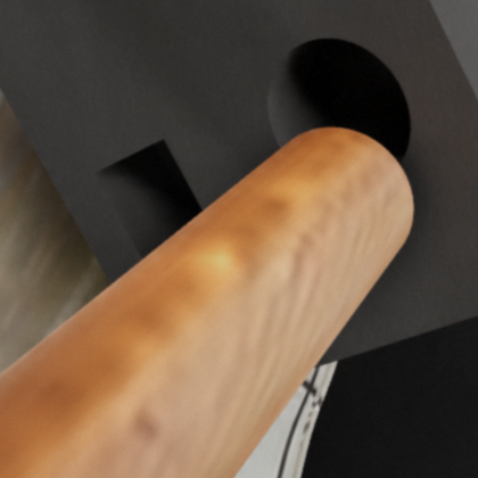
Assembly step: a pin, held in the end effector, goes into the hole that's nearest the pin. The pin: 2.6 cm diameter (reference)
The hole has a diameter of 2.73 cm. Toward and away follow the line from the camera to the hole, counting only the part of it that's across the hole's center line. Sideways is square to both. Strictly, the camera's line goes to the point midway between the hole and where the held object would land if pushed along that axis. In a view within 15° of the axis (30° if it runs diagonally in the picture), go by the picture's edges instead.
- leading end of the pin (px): [341, 199]
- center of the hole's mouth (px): [337, 116]
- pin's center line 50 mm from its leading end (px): [217, 329]
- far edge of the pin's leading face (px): [286, 237]
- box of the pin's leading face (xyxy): [269, 125, 415, 269]
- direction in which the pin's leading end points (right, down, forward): [0.24, -0.33, 0.91]
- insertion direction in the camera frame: [0.37, -0.35, 0.86]
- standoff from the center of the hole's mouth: 7 mm
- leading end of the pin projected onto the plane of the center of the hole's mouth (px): [358, 185]
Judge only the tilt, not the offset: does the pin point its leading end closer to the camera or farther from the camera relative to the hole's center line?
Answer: farther
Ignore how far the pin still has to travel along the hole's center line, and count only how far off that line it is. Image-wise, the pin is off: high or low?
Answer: Low
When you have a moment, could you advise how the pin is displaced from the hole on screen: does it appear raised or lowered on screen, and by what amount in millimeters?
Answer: Lowered, 12 mm
